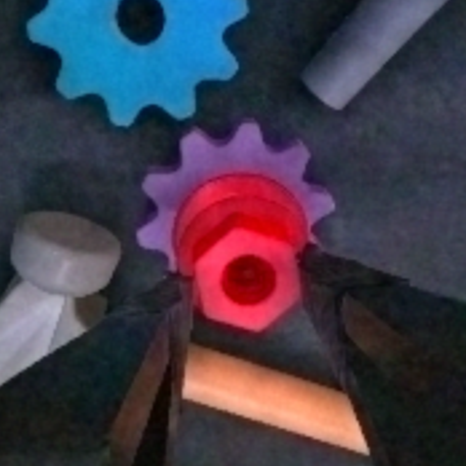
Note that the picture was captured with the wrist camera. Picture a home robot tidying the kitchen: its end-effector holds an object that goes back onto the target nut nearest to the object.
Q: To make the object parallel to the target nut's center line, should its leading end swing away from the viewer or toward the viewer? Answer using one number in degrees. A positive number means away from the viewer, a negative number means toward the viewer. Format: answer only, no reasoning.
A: 0

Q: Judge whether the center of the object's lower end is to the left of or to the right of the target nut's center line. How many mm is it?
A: 0.1 mm right

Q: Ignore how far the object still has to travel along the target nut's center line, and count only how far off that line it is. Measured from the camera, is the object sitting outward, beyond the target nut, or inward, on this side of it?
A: Outward

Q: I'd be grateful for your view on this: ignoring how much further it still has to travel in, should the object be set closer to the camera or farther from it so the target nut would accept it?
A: closer

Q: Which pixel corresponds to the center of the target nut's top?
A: (241, 240)

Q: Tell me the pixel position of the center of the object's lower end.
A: (244, 260)

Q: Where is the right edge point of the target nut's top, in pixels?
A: (309, 229)

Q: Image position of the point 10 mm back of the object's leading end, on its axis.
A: (247, 275)

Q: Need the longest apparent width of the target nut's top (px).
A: 139

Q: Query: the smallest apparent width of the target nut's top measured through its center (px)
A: 130

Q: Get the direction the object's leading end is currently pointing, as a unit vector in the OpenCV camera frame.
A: [-0.04, -0.29, 0.96]

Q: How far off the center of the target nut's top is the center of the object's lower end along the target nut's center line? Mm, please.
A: 0.1 mm

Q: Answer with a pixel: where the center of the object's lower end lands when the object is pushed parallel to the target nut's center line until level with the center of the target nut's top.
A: (244, 259)

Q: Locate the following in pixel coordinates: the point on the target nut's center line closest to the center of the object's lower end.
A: (241, 241)

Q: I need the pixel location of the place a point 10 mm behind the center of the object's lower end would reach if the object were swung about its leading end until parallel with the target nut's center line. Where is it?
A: (247, 275)

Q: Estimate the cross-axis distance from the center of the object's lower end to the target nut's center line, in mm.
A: 5.2
